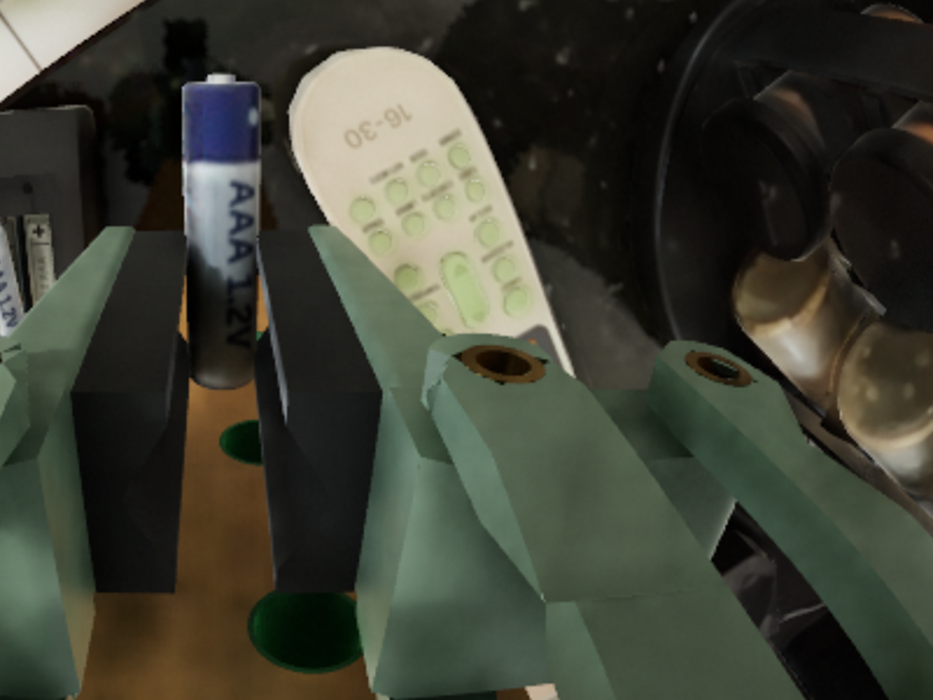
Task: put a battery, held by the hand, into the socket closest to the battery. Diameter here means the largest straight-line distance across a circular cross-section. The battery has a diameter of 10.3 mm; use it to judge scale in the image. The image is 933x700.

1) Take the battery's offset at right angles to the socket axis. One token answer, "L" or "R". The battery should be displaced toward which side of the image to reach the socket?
R
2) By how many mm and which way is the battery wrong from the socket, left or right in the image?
6.7 mm left
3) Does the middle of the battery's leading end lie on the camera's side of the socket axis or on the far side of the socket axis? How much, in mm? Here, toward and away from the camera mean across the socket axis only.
2.6 mm to the camera's side
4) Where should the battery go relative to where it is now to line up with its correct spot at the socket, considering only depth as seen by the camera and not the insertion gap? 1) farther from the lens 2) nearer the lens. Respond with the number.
1
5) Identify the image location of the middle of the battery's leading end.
(222, 378)
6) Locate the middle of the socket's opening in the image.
(263, 441)
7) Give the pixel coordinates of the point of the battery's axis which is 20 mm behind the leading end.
(222, 250)
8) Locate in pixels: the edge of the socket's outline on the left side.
(223, 440)
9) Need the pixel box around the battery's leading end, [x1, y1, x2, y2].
[188, 363, 256, 393]
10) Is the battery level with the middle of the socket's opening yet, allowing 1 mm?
No
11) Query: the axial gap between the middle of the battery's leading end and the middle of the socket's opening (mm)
12.6
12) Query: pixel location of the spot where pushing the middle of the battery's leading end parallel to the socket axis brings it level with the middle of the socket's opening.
(221, 448)
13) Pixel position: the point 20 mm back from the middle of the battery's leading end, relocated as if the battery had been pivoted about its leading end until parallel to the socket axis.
(223, 250)
